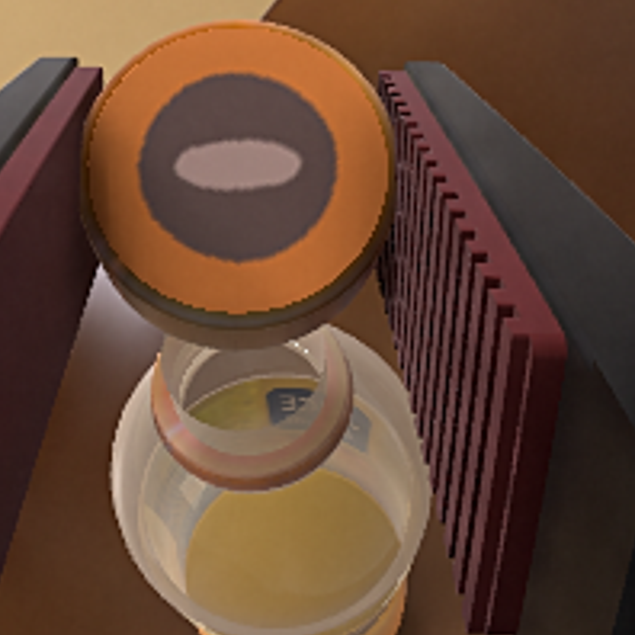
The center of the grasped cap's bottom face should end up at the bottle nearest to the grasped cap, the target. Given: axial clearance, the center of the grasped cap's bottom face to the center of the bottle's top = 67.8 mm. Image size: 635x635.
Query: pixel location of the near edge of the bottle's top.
[268, 474]

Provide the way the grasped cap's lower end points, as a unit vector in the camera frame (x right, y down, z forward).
[-0.02, 0.17, 0.98]

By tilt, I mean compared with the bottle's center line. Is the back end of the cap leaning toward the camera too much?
Yes

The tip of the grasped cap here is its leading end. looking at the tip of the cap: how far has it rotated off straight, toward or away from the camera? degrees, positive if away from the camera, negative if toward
+16.7°

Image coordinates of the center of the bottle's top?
[249, 380]

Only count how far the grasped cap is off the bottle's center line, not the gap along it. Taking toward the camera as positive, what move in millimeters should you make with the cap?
-8 mm

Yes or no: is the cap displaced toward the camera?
Yes

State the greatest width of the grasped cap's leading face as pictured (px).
298

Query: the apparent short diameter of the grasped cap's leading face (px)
285

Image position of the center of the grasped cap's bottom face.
[238, 202]

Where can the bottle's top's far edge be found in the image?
[231, 293]
